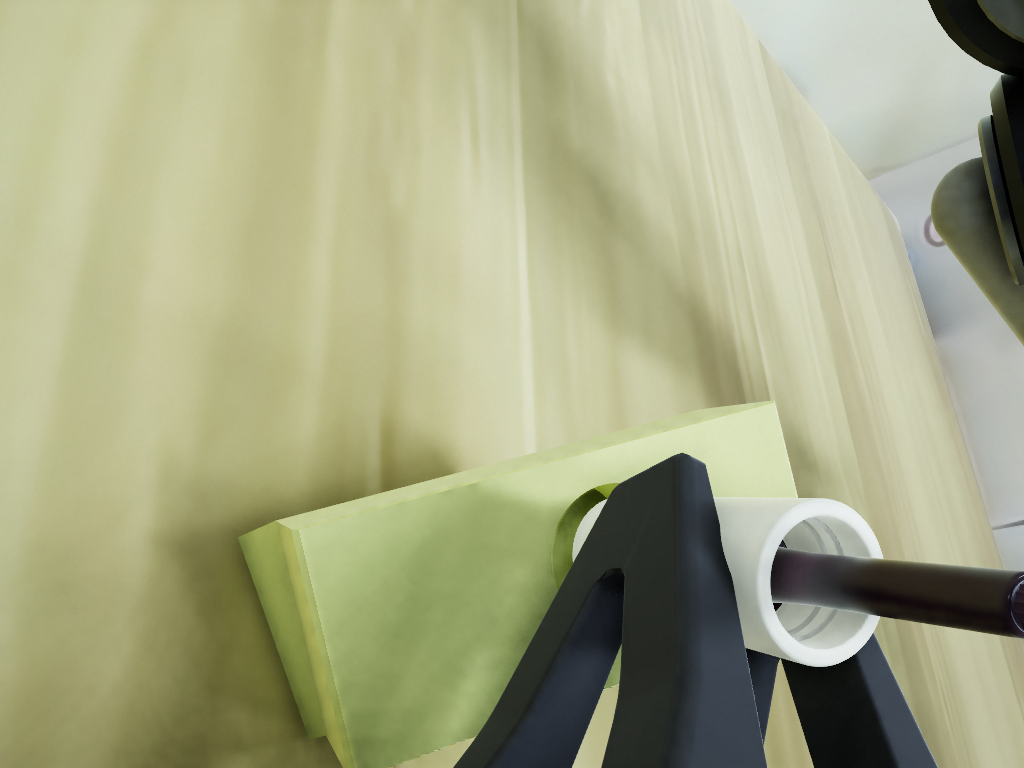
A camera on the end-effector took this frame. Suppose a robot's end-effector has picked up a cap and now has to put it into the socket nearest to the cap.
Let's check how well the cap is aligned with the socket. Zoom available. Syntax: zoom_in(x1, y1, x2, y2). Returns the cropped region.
zoom_in(464, 190, 1024, 750)
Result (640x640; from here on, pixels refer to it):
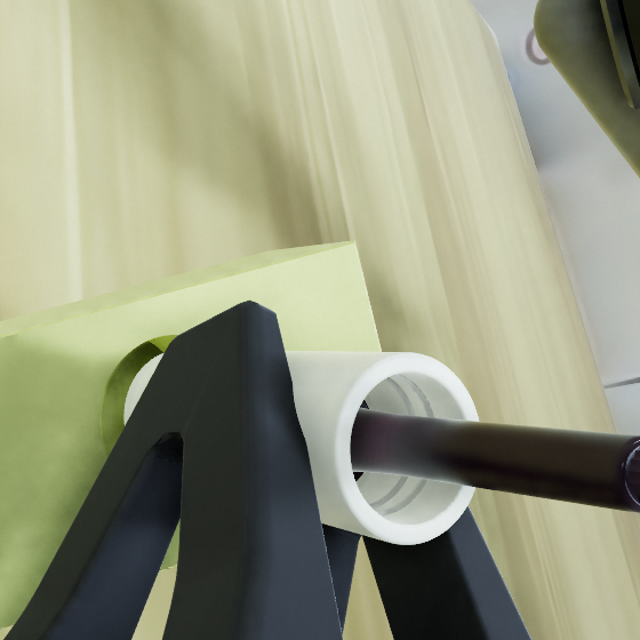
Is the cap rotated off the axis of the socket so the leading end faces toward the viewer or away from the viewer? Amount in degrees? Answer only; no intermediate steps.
Toward, 5°
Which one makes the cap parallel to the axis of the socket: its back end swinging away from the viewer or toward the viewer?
Toward
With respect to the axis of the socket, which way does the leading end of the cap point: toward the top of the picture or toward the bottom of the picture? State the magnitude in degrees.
Down, 1°
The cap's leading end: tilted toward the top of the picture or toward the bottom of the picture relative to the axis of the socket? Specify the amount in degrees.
Down, 1°
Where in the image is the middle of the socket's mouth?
(176, 417)
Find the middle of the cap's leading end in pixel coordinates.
(179, 414)
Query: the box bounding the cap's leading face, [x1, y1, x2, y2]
[122, 349, 234, 480]
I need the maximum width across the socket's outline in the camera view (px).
167 px
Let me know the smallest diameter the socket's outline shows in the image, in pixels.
150 px
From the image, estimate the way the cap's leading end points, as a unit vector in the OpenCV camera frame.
[-0.40, 0.09, 0.91]
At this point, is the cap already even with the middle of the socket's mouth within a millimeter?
Yes
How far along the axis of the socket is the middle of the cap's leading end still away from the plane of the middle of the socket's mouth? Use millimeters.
1 mm
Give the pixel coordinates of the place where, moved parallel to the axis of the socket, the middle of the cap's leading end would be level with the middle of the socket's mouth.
(176, 413)
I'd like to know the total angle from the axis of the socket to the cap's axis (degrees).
5°
